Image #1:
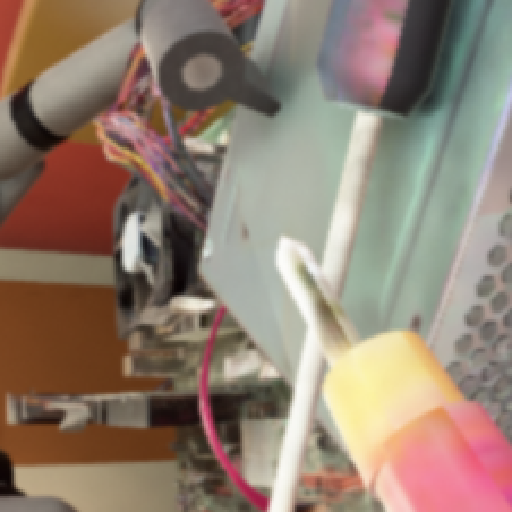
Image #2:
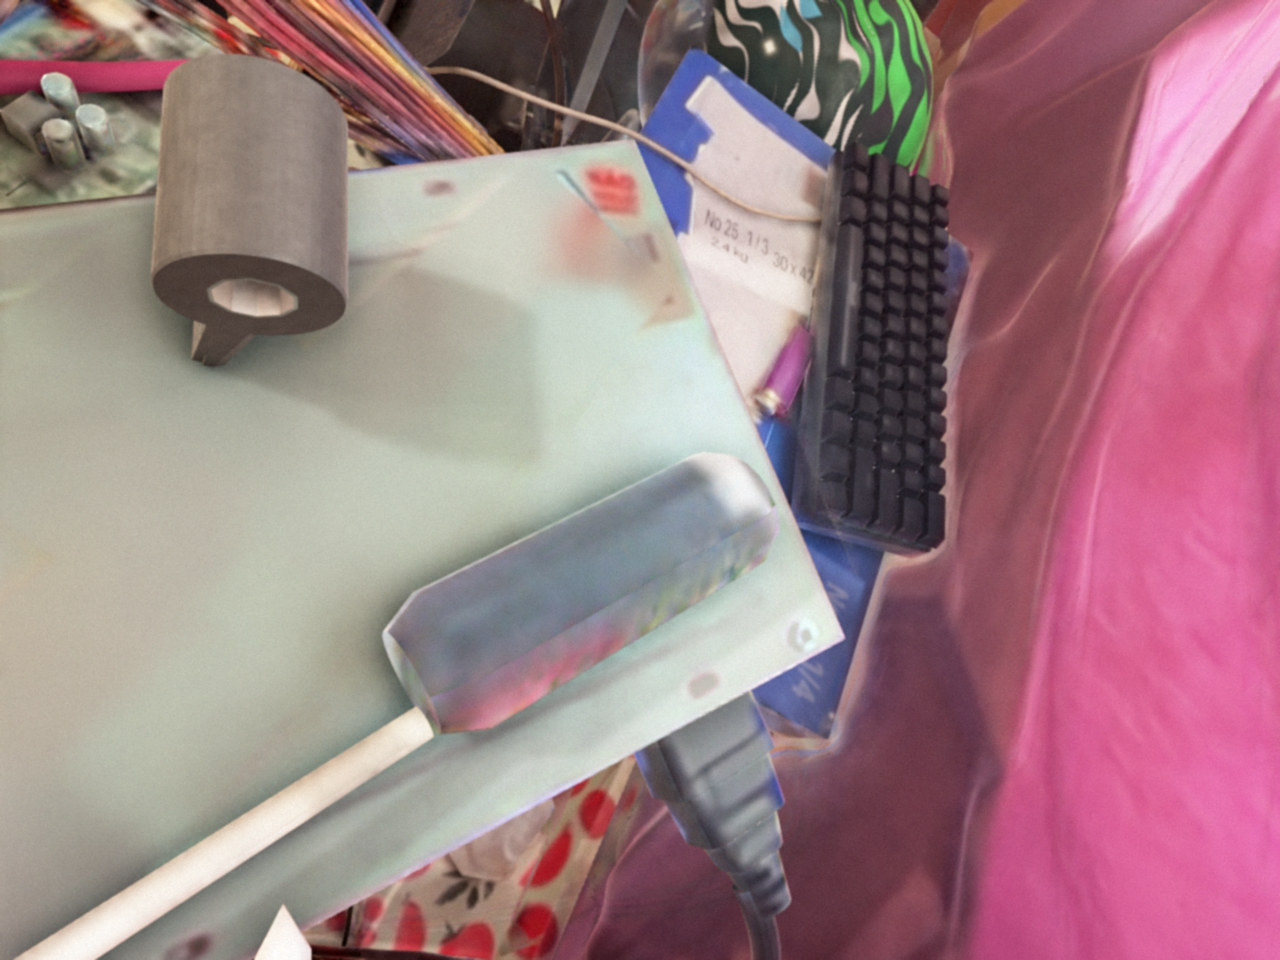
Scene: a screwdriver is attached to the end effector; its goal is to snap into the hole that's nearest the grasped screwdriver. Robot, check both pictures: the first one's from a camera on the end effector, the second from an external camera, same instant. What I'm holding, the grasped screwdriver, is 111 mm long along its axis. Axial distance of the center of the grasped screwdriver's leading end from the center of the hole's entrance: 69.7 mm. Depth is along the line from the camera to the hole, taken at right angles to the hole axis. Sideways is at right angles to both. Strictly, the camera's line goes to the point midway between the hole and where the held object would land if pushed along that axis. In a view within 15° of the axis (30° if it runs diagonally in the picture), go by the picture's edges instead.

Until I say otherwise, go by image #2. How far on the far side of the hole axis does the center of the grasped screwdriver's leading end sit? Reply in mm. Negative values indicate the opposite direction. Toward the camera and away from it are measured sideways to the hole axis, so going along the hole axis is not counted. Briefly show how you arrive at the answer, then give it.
Image #2: leading end at (283, 904), hole at (253, 298)
Image #1: leading end at (281, 236), hole at (201, 72)
Let g be the gap along the axis, d the offset away from image #2's camera, and s the offset to the right in image #2
s ≈ 4.6 mm
In image #2 it looks 60.5 mm out along the axis: 0.9 g + 0.44 d - 0.01 s = 60.5
In image #1 it looks -0.1 mm across the axis (right is positive): 0.73 d + 0.68 s = -0.1
Solving: g = 69.4 mm, d = -4.4 mm
Answer: -4.4
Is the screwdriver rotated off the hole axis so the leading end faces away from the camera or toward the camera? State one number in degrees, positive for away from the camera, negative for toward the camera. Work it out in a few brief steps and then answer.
If it were straight, the screwdriver would be seen about 101° from end-on
It's seen about 103° from end-on
Its tail end leans 103 - 101 = 2° away from the camera, so its leading end points toward the camera
Answer: -2
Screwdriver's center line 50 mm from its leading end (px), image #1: (430, 501)
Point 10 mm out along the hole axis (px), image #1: (211, 91)
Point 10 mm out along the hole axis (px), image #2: (251, 373)
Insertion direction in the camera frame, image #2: [-0.09, -0.97, 0.24]
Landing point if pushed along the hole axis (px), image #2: (295, 287)
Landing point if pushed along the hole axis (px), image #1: (191, 51)
